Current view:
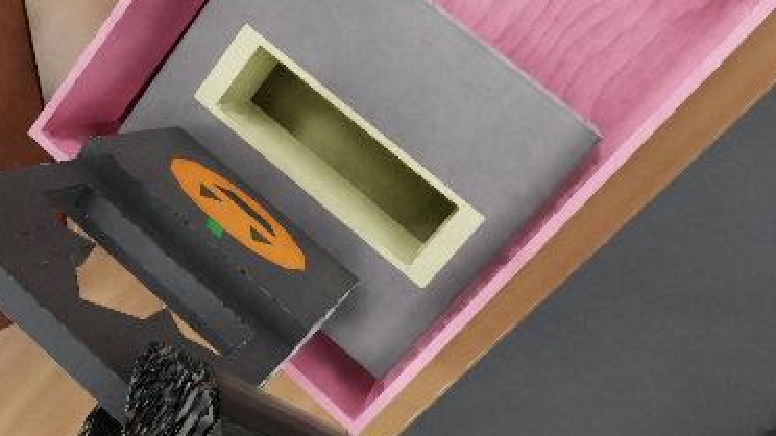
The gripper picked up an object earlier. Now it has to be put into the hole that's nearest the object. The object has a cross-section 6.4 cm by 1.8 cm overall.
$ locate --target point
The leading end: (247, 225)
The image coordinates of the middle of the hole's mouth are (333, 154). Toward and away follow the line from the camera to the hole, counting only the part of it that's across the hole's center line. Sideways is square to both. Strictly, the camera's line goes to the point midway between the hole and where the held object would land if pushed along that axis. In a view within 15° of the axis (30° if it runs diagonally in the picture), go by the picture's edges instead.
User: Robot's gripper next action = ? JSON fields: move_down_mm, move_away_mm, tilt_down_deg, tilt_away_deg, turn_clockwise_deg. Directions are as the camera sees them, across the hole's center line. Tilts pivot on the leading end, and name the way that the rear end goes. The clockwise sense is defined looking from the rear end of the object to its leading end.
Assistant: {"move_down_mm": -6.0, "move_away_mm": -29.5, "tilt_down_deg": 1, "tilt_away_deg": 0, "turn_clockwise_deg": 0}

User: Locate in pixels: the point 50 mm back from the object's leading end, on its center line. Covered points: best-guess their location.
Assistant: (176, 260)

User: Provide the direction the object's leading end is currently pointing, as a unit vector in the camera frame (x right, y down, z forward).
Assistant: [0.34, -0.12, 0.93]

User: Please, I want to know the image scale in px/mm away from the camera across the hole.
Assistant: 3.8

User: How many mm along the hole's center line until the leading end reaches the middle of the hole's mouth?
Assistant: Can't tell exactly from nearly end-on: about 0 to 6 mm. A side view would help.

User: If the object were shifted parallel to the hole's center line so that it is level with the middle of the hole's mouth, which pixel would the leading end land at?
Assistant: (249, 224)
